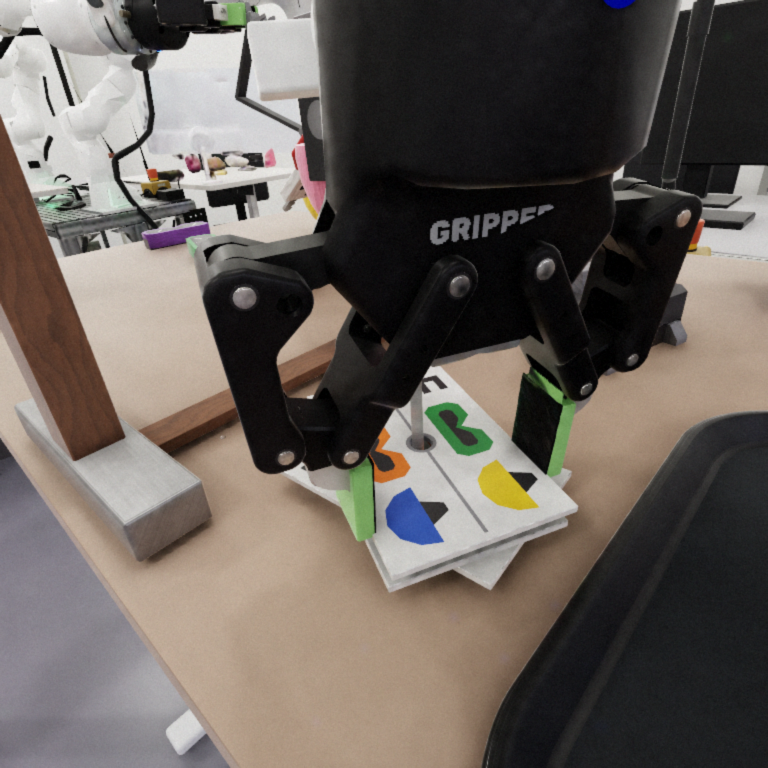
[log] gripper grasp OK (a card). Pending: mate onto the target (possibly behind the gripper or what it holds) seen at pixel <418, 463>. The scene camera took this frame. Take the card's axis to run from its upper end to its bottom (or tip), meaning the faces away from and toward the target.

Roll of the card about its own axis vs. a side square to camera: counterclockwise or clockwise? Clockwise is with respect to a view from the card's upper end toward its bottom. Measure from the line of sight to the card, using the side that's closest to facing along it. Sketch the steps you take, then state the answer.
Across its bottom, its midline runs from (340, 472) to (494, 426)
Square to the camera, that would run from (337, 447) to (506, 449)
So it's rolled about 25° counterclockwise
Final answer: Counterclockwise

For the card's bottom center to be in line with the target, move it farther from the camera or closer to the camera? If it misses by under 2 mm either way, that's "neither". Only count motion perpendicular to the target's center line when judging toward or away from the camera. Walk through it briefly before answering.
Bottom at (421, 448), target at (418, 463)
Gap along the axis ≈ 10.7 mm
Pushed straight on, it lands at (421, 468)
Its miss has a component of 4.7 px closer to the camera
Scale that way ≈ 1.43 px/mm
Offset = 4.7 / 1.43 = 3.3 mm
Final answer: Farther

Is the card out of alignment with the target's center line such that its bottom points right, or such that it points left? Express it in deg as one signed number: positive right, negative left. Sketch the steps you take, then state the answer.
Bottom at (421, 448)
10 mm back along its center line: (421, 429)
If it were straight, that would be at (420, 428)
The difference has a component of 0.7 px right
At about 2.41 px/mm, that's 0.7 / 2.41 = 0.3 mm
Its upper end leans asin(0.3 / 10) = 2° that way, so its bottom points left
Final answer: -2

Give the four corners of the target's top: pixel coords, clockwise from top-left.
(309, 422), (436, 389), (570, 520), (388, 588)

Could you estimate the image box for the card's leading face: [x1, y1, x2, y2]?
[307, 369, 577, 582]

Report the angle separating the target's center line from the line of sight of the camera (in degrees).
52°

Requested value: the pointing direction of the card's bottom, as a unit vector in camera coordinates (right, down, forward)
[0.04, 0.84, 0.54]
